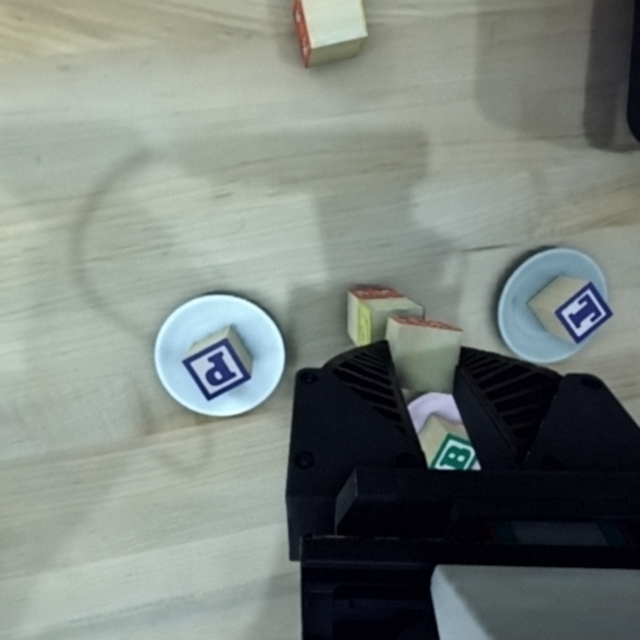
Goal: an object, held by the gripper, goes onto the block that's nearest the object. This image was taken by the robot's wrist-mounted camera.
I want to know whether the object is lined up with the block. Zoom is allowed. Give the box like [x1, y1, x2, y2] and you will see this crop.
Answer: [350, 290, 470, 410]
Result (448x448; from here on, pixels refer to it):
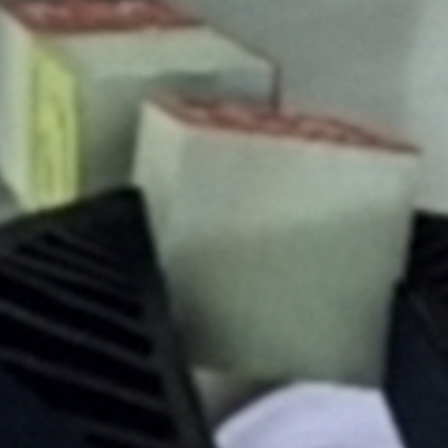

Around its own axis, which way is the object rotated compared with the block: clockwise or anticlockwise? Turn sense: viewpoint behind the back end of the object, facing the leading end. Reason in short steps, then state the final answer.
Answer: Across its leading end, its midline runs from (215, 318) to (248, 107)
Matched to the block, that would run from (233, 319) to (229, 106)
So it's rolled about 10° clockwise
Answer: clockwise

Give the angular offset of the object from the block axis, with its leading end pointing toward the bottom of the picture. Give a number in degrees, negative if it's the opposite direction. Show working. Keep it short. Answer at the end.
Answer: Leading end at (231, 213)
20 mm back along its center line: (266, 242)
If it were straight, that would be at (286, 261)
The difference has a component of 19.0 px toward the top of the picture
At about 7.54 px/mm, that's 19.0 / 7.54 = 2.5 mm
Its back end leans asin(2.5 / 20) = 7° that way, so its leading end points toward the bottom of the picture
Answer: +7

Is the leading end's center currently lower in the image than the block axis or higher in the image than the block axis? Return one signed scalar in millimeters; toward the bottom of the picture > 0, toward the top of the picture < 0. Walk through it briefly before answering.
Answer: Leading end at (231, 213), block at (177, 169)
Gap along the axis ≈ 7.3 mm
Pushed straight on, it lands at (214, 198)
Its miss has a component of 30.4 px toward the bottom of the picture
Scale that way ≈ 6.71 px/mm
Offset = 30.4 / 6.71 = 4.5 mm
Answer: +4.5

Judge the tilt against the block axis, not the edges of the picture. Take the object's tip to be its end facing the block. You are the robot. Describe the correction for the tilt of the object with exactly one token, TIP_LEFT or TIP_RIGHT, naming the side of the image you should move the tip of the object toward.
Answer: TIP_LEFT

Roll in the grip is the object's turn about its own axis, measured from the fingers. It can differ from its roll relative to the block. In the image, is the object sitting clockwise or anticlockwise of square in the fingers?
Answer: clockwise

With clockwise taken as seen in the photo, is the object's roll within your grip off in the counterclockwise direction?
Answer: No

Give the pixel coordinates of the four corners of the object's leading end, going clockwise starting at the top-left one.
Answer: (144, 94), (352, 120), (317, 331), (113, 305)

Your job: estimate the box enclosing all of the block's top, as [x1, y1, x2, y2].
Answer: [74, 65, 280, 272]

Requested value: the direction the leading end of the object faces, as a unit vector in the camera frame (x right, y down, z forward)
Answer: [0.01, -0.11, 0.99]

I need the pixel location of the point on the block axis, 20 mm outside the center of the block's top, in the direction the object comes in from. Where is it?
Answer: (225, 211)

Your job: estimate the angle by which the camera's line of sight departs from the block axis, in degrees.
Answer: 24°

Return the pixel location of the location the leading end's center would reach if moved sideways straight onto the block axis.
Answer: (193, 184)
